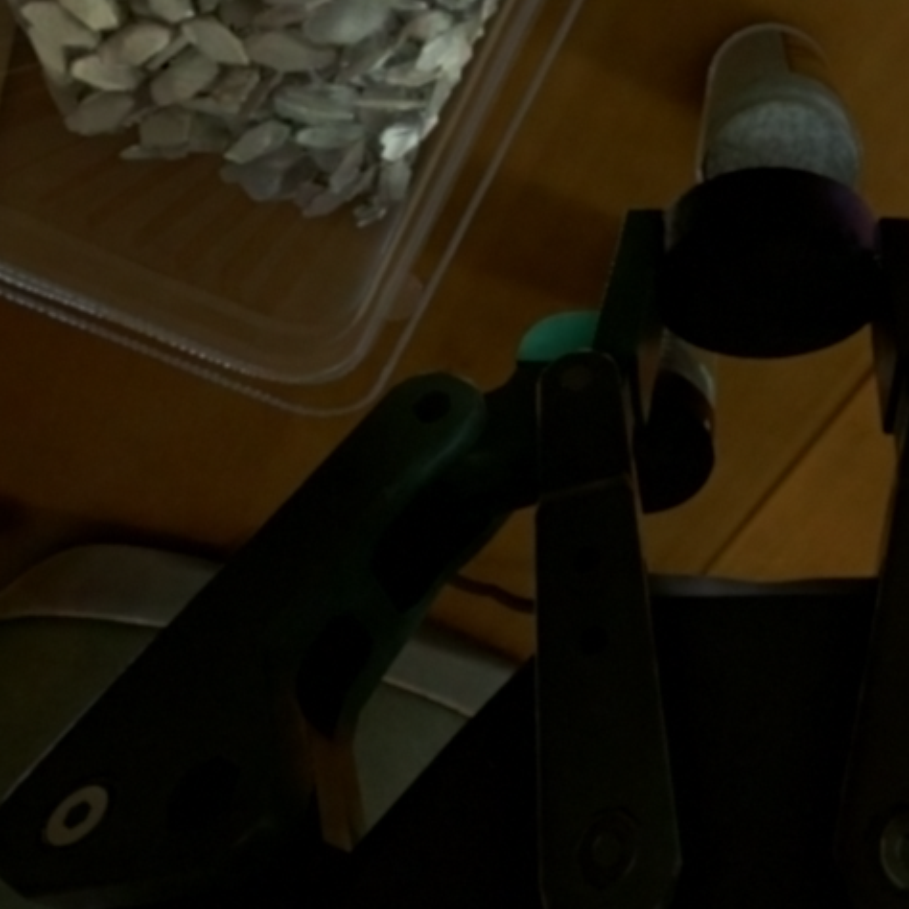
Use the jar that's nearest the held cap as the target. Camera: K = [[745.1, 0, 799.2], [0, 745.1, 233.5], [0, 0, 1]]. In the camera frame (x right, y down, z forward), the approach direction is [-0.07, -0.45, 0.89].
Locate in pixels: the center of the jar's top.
(781,174)
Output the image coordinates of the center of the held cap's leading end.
(767,246)
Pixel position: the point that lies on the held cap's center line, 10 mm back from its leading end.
(769,286)
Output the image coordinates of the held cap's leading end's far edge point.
(775,310)
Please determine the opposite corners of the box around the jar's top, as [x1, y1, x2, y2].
[706, 102, 854, 240]
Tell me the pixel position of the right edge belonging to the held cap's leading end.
(879,238)
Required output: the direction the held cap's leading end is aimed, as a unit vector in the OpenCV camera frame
[-0.06, -0.76, 0.65]
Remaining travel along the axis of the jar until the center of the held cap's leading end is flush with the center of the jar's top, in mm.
37.1 mm
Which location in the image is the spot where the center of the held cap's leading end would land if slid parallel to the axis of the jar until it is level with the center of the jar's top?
(763,175)
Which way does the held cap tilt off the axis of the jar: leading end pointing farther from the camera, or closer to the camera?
Closer
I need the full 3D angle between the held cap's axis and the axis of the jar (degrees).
22.6 deg
